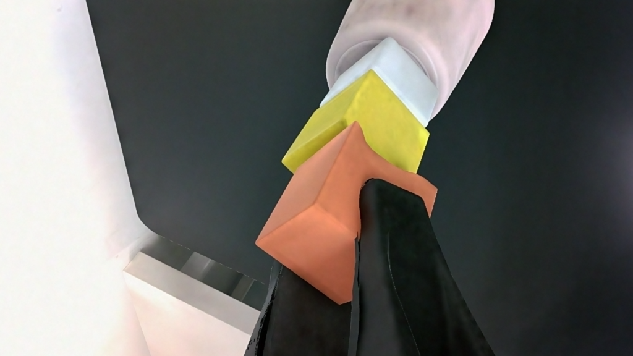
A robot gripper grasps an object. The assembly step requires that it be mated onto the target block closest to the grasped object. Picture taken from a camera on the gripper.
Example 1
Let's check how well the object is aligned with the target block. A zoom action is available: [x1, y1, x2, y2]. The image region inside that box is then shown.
[210, 6, 560, 356]
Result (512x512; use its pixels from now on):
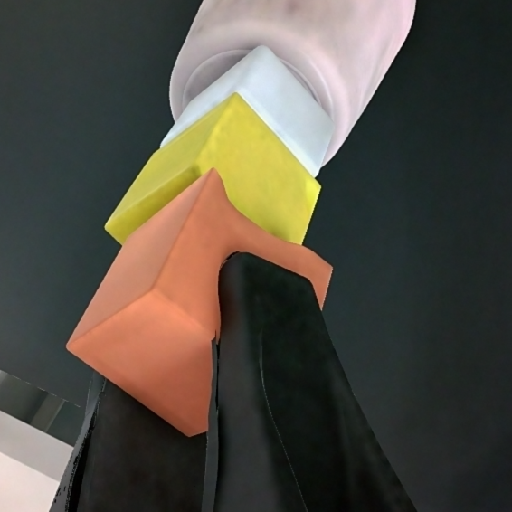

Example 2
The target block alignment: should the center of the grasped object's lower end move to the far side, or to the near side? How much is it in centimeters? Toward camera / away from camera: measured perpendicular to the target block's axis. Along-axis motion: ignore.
far side, 0.7 cm

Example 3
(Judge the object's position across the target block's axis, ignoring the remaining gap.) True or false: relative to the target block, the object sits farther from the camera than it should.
False

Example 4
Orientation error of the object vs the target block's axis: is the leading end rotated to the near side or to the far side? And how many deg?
near side, 2°

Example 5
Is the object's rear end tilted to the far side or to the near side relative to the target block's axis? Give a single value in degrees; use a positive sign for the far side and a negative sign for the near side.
2

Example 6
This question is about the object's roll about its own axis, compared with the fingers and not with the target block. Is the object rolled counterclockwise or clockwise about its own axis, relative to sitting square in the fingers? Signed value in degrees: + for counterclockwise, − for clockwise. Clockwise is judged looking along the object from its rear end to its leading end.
5

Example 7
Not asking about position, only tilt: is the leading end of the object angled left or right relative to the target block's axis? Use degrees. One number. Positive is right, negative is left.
-1

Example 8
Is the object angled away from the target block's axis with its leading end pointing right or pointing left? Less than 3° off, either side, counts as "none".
none

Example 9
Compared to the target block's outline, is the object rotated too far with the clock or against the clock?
against

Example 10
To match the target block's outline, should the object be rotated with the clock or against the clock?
with

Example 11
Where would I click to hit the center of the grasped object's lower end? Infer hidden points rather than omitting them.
(225, 249)

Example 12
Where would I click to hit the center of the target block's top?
(193, 250)

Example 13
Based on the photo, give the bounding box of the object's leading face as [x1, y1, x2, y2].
[128, 163, 335, 318]

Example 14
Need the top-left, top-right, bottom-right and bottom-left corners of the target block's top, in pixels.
(100, 228), (190, 167), (295, 274), (195, 317)

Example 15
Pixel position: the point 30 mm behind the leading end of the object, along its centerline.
(181, 352)

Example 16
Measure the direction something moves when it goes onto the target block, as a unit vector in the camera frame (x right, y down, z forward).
[0.38, -0.66, 0.65]

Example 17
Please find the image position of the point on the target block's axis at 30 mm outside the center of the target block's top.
(144, 344)

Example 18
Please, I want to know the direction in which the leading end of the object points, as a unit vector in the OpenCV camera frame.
[0.36, -0.69, 0.63]

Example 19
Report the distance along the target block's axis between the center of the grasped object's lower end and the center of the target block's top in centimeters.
0.2 cm

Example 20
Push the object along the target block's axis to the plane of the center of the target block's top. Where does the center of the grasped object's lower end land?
(227, 244)

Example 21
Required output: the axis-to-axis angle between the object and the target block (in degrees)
2°
